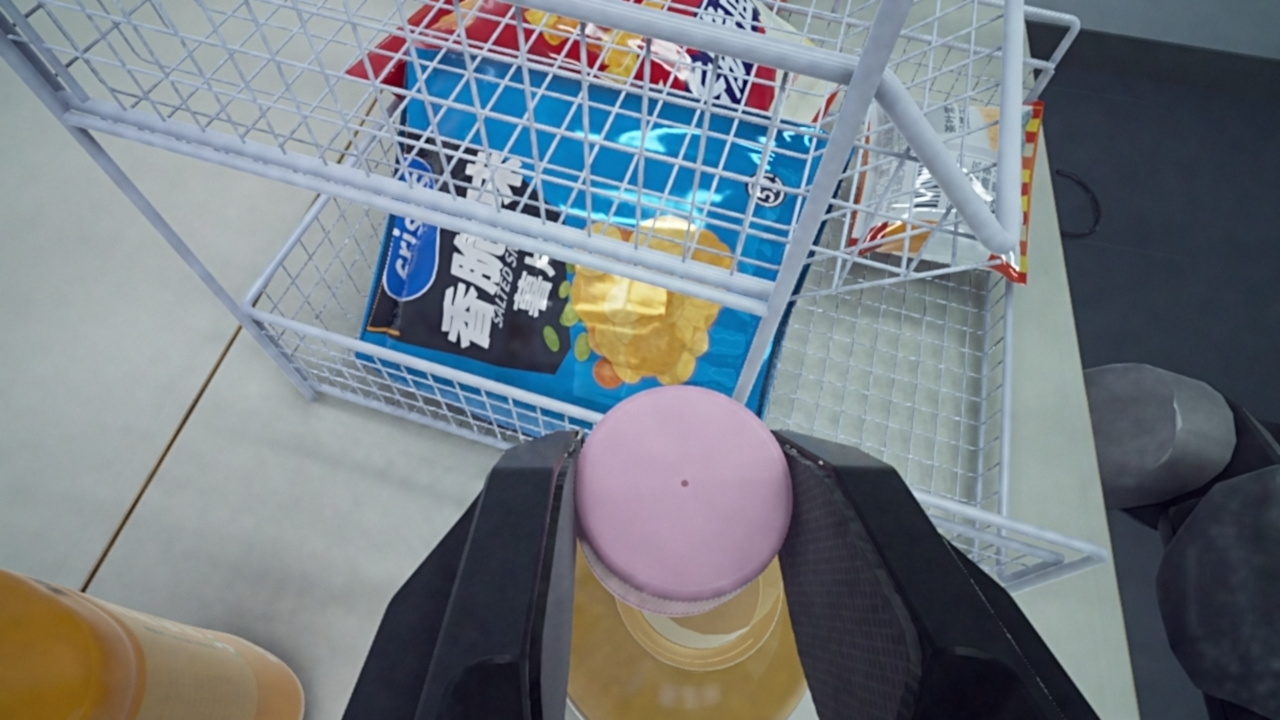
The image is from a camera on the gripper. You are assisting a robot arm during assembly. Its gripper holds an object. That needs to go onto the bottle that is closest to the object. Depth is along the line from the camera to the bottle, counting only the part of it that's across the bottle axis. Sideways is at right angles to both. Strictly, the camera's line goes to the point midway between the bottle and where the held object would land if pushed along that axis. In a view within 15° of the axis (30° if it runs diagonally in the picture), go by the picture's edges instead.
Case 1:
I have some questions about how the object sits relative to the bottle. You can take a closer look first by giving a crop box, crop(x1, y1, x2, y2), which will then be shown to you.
crop(410, 260, 870, 720)
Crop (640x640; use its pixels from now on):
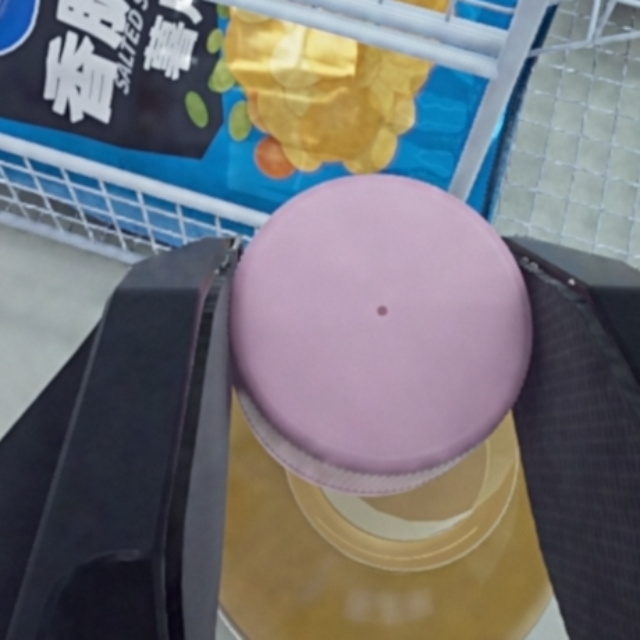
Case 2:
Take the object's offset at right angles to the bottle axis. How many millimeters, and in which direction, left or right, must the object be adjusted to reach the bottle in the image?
8.0 mm, right
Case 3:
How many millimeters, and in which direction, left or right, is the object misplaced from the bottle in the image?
8.0 mm, left
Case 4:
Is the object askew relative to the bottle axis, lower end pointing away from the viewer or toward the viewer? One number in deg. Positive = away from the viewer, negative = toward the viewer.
3
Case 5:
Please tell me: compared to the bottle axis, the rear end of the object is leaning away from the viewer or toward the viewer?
toward
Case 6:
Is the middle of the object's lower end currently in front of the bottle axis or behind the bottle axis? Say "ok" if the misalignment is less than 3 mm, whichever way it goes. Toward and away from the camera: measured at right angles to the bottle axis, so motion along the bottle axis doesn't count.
ok
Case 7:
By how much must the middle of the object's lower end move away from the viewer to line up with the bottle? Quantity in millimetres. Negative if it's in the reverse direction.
-0.6
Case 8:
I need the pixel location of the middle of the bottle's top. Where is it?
(418, 411)
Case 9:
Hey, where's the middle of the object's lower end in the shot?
(364, 354)
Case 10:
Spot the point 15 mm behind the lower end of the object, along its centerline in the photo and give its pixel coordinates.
(378, 319)
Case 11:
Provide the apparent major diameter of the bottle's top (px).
214 px
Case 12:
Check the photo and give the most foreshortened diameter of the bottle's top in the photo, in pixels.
200 px
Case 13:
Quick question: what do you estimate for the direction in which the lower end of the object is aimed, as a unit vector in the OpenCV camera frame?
[-0.05, 0.44, 0.90]
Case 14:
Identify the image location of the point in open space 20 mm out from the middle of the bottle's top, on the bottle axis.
(446, 363)
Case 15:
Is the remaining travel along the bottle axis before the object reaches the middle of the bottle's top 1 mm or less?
no
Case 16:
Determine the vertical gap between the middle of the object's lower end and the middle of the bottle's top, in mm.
9.0 mm
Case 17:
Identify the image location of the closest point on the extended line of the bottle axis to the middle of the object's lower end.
(429, 391)
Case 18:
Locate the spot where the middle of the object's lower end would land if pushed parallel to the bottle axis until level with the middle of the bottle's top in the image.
(357, 376)
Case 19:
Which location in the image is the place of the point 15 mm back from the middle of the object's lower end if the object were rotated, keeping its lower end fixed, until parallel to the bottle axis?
(377, 309)
